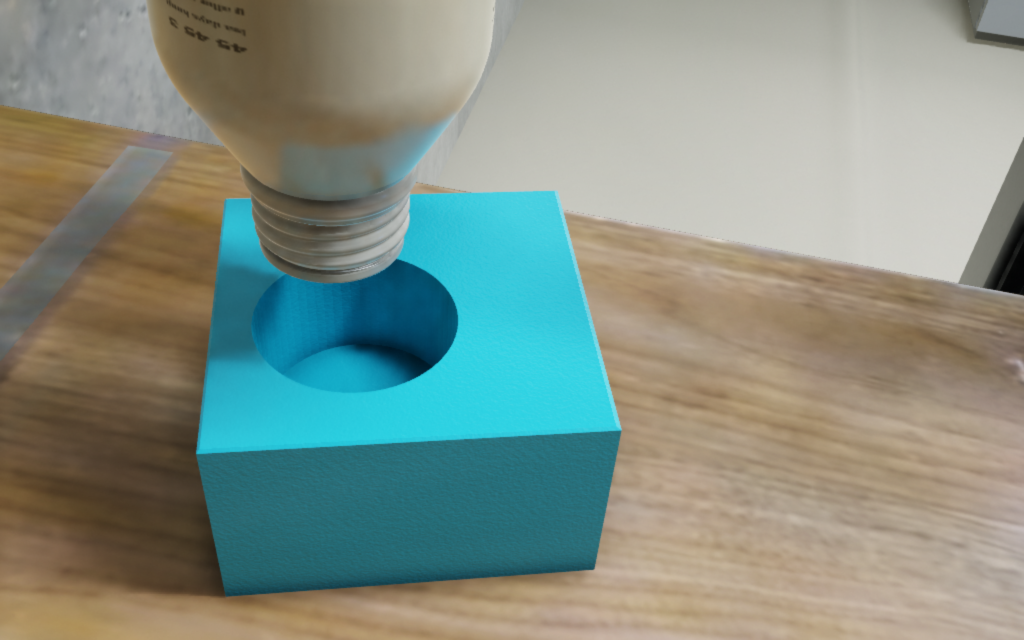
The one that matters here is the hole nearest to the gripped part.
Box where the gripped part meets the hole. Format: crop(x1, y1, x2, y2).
crop(0, 0, 550, 550)
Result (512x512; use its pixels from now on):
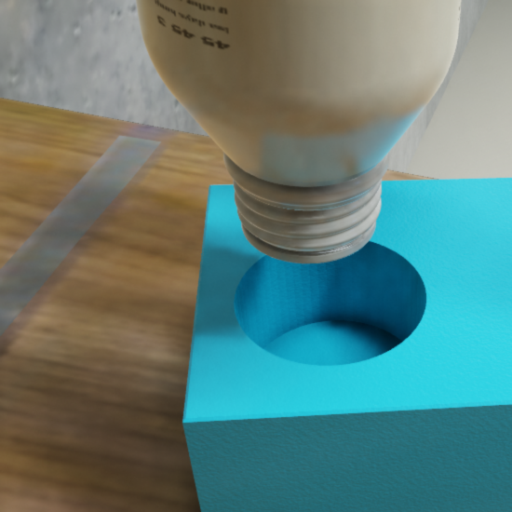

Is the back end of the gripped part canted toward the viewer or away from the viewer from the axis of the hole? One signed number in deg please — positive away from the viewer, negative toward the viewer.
2

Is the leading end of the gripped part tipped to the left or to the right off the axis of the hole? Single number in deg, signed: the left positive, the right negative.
2

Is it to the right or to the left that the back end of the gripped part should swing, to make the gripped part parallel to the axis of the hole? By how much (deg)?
left, 2 deg
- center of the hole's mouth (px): [331, 296]
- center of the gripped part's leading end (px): [309, 223]
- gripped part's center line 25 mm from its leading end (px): [306, 137]
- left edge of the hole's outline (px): [233, 301]
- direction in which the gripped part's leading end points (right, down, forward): [-0.08, 0.76, 0.65]
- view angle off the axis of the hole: 48 deg
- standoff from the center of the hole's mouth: 26.0 mm
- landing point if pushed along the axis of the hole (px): [314, 300]
